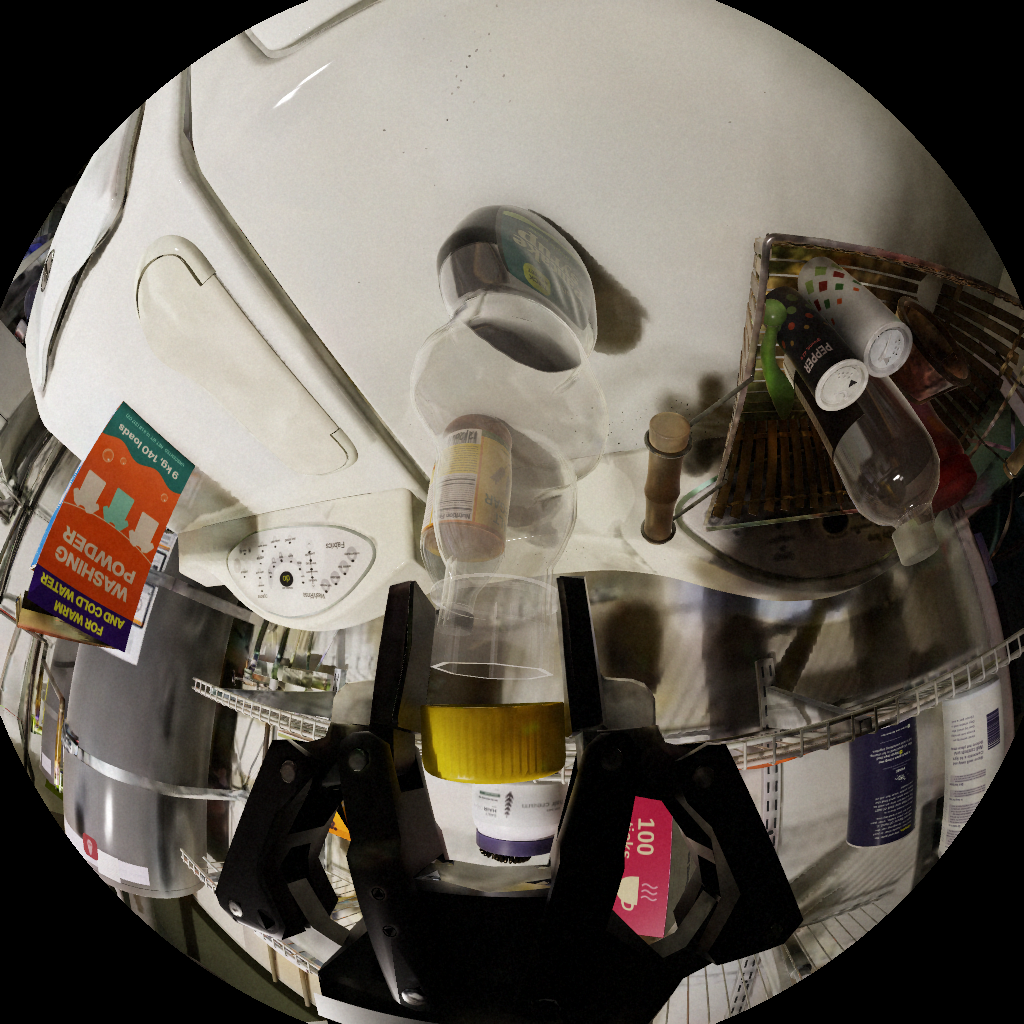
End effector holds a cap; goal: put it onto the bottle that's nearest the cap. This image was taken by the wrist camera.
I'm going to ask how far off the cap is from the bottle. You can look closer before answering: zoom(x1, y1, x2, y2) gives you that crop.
zoom(370, 590, 610, 830)
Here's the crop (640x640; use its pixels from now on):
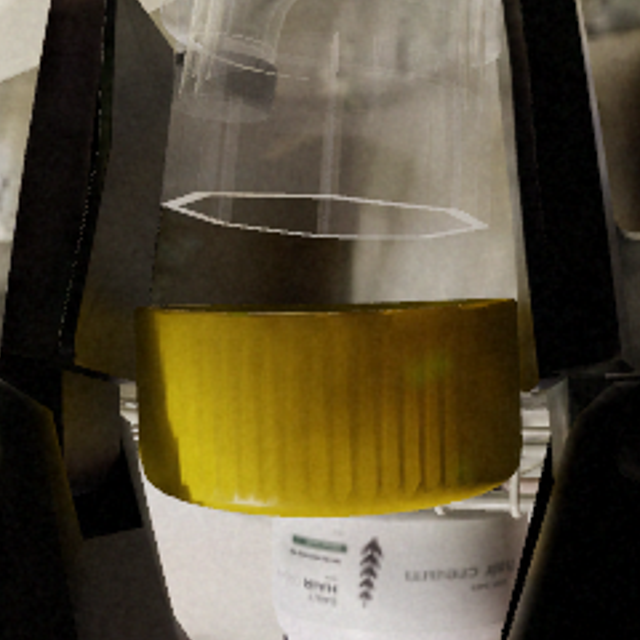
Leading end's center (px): (325, 307)

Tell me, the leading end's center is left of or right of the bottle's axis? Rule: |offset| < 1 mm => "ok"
ok
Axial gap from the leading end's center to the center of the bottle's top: 0.0077 m
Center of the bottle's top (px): (325, 220)

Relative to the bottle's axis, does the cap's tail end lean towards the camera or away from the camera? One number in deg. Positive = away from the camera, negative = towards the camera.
3

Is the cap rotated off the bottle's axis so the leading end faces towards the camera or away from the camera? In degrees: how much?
3 degrees towards

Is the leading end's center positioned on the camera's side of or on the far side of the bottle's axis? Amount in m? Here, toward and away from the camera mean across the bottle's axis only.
0.0048 m to the far side

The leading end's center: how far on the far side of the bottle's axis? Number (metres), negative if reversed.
0.0048
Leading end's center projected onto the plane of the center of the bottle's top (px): (330, 226)

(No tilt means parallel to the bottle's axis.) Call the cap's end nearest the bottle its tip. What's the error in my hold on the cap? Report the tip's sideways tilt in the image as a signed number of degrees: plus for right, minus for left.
-5°

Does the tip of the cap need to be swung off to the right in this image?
Yes.
